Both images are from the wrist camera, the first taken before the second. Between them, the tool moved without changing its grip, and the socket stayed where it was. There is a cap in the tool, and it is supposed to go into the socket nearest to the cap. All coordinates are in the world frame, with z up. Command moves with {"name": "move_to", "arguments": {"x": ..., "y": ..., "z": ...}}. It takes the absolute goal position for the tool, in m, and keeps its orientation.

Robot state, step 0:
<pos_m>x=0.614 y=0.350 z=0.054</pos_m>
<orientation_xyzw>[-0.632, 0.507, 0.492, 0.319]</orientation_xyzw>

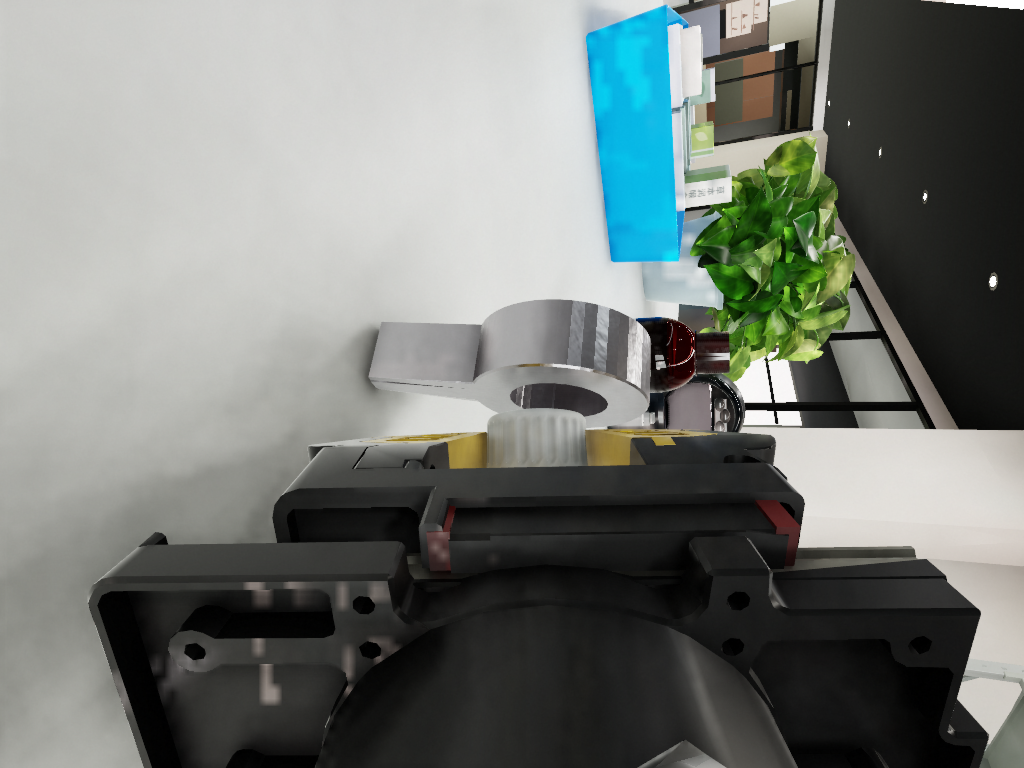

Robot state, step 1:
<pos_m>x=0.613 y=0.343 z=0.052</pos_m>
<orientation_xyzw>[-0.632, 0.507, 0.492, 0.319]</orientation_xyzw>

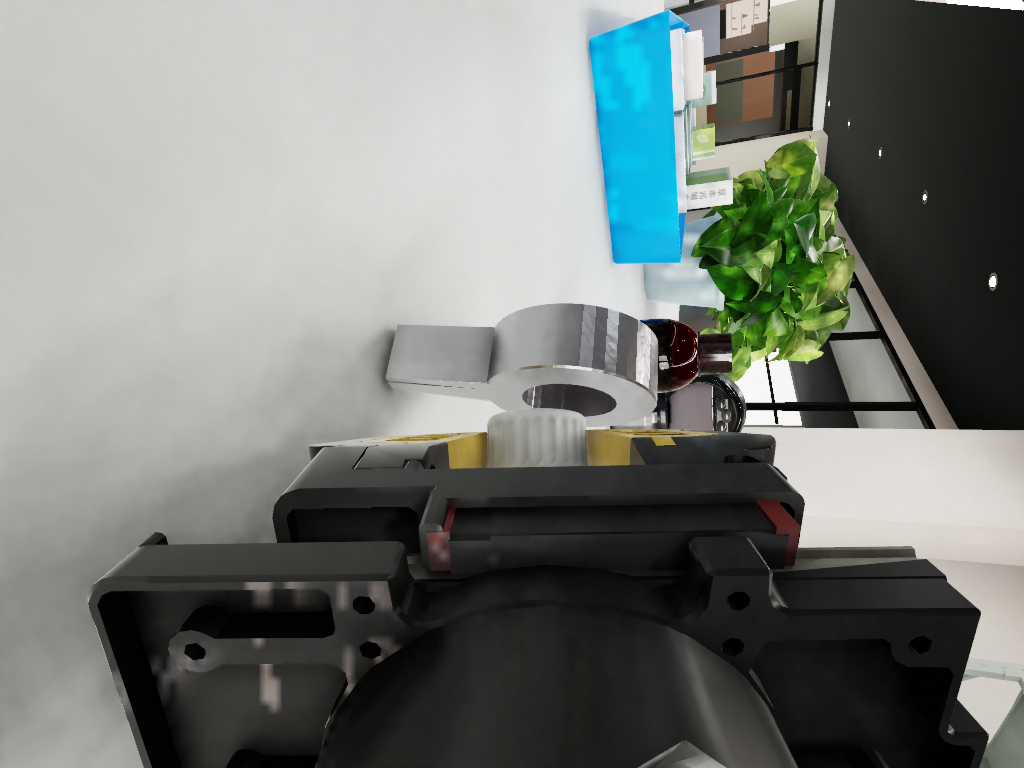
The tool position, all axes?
x=0.613 y=0.343 z=0.052
